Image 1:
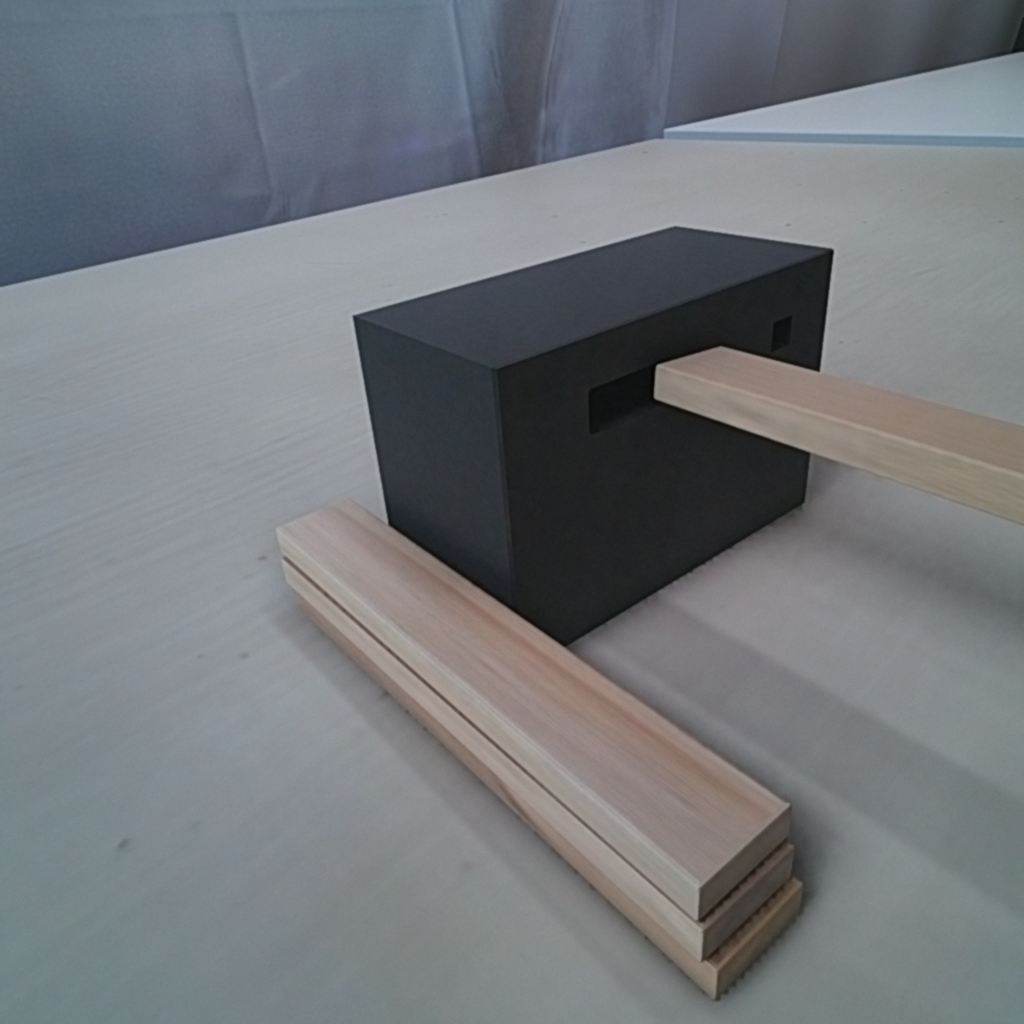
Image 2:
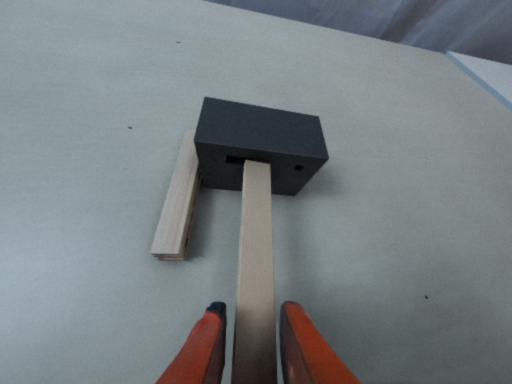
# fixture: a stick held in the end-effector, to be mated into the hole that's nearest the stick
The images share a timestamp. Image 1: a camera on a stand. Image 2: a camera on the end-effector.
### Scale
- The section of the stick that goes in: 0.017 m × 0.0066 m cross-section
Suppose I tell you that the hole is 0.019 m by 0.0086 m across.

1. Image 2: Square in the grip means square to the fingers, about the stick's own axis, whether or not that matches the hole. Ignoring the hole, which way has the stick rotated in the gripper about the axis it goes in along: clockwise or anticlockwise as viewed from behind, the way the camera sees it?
clockwise
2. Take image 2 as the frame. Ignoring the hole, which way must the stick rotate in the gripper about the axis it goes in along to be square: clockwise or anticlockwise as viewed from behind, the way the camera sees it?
anticlockwise
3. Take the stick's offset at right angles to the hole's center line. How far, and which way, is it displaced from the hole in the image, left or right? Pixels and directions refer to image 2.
12.0 mm right
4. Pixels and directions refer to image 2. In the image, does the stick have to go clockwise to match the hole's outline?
No.
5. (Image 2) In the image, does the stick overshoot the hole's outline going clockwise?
Yes.
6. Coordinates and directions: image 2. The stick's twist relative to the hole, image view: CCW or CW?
CW
